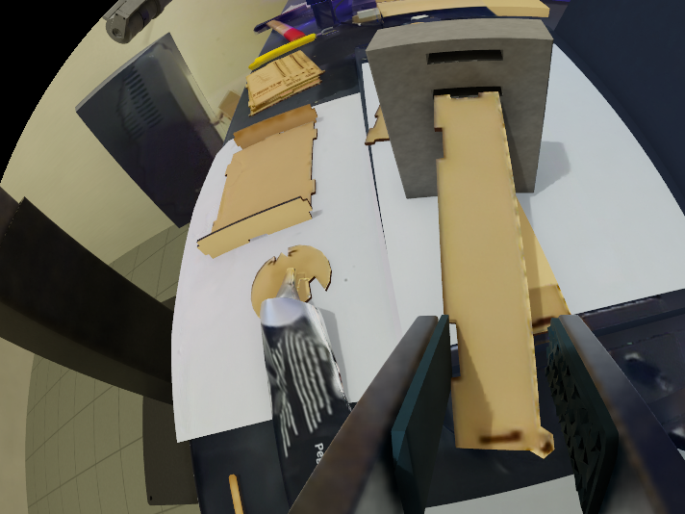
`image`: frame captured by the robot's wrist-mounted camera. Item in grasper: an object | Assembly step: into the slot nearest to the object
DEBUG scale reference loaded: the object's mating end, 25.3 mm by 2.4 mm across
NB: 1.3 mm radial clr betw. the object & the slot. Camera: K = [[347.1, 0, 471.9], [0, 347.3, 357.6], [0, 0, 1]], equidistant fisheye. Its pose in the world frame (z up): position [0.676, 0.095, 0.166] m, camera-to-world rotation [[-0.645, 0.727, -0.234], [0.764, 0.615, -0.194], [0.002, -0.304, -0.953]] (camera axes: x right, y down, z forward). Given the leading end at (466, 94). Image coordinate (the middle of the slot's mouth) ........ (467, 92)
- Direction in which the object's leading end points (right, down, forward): [-0.07, -0.99, 0.09]

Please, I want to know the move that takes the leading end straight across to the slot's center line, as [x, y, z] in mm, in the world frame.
[-0.2, 0.2, 0.4]

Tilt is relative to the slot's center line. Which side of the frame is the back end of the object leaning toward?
Right

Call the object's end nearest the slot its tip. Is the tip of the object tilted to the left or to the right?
The tip is tilted to the left.

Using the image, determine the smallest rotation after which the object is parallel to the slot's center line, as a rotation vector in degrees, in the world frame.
[8, -9, -2]

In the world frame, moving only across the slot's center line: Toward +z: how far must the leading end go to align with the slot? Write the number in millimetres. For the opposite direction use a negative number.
0.4

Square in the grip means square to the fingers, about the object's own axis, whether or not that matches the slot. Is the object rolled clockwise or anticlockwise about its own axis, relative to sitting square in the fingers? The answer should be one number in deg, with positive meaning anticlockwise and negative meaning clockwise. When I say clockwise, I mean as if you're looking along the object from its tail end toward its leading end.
-2

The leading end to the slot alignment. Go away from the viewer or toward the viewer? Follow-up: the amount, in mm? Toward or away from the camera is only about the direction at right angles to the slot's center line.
Toward, 0.4 mm
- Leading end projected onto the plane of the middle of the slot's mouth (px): (466, 93)

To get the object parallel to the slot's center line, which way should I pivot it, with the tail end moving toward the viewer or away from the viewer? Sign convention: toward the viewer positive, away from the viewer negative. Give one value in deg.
13

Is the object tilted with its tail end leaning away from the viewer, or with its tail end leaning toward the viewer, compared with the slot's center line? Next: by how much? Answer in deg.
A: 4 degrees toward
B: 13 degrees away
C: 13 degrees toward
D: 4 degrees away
B
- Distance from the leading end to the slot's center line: 0.5 mm
